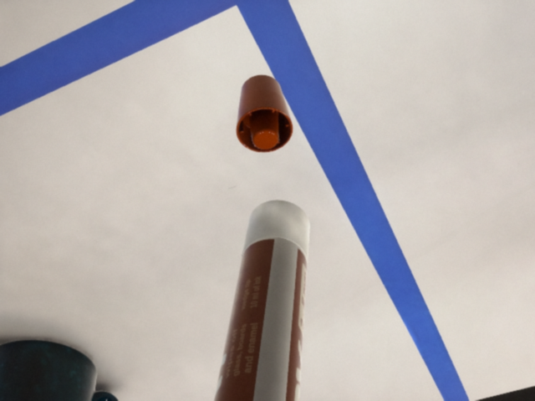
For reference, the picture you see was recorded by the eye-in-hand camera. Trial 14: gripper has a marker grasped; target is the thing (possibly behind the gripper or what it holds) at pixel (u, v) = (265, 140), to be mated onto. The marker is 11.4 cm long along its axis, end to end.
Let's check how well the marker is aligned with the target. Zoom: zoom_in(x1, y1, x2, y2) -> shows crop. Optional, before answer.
zoom_in(180, 90, 450, 360)
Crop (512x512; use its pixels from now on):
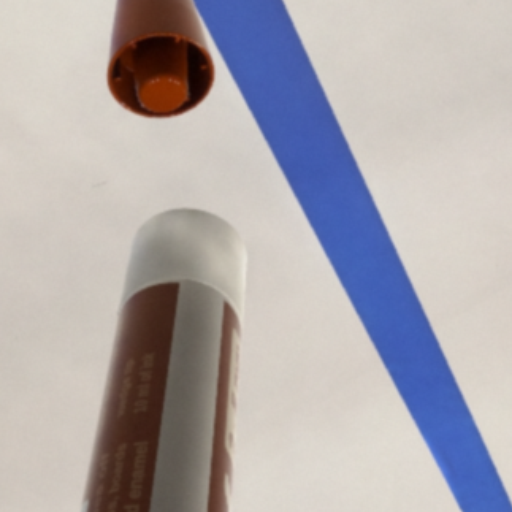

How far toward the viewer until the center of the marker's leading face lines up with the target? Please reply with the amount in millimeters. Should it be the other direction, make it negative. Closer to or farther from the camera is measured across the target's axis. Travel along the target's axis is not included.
2

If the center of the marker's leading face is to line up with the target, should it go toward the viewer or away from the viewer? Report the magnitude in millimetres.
Toward, 2 mm

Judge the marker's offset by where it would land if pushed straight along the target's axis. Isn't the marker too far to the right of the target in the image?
Yes

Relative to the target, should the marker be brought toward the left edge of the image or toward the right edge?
It should be brought toward the left edge.

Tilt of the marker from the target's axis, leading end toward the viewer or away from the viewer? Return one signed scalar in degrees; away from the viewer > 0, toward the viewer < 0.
9

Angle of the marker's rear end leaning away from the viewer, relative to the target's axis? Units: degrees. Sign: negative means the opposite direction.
-9

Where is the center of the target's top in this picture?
x=162, y=95

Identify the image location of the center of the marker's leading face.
x=188, y=254

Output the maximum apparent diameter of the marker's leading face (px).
116 px

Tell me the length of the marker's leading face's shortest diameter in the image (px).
90 px

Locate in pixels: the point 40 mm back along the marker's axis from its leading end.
x=163, y=454

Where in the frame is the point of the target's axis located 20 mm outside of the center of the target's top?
x=169, y=174

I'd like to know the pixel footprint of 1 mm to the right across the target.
5.8

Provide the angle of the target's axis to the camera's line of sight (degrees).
39°

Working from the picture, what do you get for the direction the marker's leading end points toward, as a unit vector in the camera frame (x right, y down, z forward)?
[0.09, -0.58, 0.81]

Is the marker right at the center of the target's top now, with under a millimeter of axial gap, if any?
No

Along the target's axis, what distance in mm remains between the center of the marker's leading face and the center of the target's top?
36 mm

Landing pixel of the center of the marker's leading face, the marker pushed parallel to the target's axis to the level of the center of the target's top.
x=173, y=105
